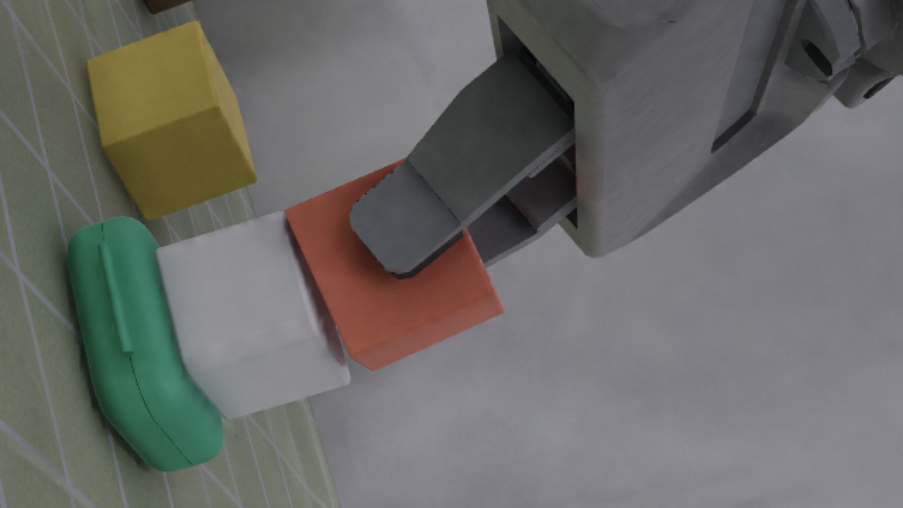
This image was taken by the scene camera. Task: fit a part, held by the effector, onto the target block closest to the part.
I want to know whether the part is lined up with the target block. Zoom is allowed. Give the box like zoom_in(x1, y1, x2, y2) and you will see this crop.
zoom_in(230, 190, 510, 470)
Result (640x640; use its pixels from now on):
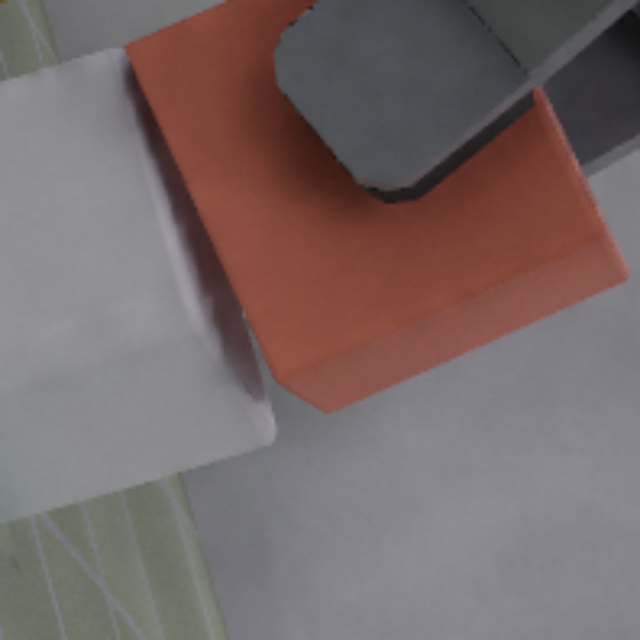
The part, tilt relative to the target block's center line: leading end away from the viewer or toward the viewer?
Toward
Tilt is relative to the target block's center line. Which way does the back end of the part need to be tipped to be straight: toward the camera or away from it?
The back end needs to be tipped toward the camera.
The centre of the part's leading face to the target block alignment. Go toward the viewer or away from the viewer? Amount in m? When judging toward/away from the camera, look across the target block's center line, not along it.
Hard to tell from this view: somewhere between 0.0060 m toward and 0.0060 m away. A closer look or another angle would help.
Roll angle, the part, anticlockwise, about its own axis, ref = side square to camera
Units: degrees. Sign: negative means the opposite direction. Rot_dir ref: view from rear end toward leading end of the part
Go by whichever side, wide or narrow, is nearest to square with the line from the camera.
-11
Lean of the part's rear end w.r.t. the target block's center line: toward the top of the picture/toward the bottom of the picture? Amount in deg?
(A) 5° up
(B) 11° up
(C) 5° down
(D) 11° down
A
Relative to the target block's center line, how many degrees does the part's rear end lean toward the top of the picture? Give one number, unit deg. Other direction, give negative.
+5
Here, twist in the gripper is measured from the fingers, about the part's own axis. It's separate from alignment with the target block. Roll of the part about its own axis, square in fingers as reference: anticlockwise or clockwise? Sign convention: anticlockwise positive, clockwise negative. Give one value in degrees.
0
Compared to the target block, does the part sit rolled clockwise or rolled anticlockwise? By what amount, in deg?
18° anticlockwise
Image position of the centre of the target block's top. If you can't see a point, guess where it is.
(202,242)
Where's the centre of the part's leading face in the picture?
(224,238)
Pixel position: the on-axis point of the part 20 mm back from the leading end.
(411,150)
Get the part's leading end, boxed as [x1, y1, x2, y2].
[121, 43, 321, 420]
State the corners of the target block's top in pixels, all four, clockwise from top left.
(115,24), (204,177), (288,453), (200,314)
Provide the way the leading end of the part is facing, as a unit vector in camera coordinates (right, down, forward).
[-0.90, 0.43, 0.00]
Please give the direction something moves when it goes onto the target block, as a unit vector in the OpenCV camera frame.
[-0.94, 0.34, 0.03]
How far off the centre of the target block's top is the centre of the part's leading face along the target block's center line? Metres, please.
0.0019 m
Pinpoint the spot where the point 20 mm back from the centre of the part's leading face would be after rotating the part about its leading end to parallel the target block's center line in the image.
(418,167)
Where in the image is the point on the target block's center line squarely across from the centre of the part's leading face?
(221,235)
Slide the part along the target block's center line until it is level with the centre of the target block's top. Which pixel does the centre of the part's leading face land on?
(206,244)
